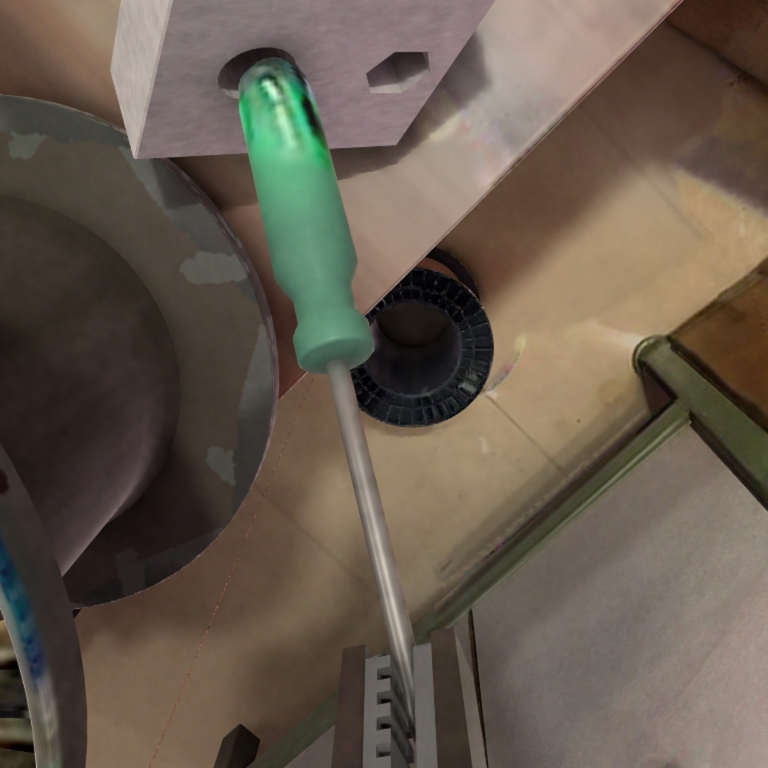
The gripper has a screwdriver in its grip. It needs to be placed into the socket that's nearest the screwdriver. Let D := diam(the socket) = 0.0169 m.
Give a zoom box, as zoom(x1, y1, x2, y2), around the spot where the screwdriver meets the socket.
zoom(80, 0, 490, 410)
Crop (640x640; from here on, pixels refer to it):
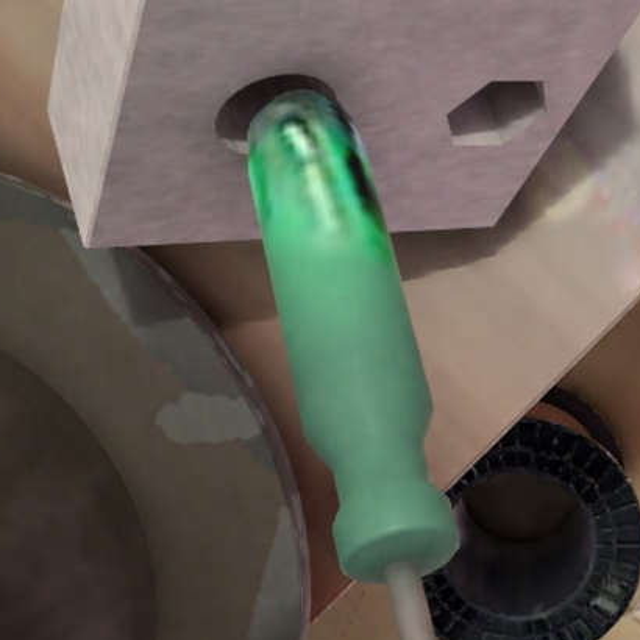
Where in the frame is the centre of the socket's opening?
[276, 116]
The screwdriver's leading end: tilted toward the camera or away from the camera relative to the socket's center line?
away
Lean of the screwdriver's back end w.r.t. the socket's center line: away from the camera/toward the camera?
toward
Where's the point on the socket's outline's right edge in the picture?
[337, 97]
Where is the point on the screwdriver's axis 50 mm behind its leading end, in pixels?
[375, 441]
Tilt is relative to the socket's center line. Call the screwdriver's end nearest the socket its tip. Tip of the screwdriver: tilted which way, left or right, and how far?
3° to the right
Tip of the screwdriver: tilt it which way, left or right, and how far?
3° to the left
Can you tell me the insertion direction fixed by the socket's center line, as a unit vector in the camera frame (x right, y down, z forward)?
[-0.30, -0.93, 0.22]
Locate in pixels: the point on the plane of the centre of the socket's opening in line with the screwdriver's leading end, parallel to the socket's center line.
[291, 98]
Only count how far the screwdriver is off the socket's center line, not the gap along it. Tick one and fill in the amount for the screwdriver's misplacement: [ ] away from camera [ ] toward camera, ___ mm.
Toward camera, 2.9 mm
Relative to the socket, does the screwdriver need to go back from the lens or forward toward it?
Back from the lens, 2.9 mm.
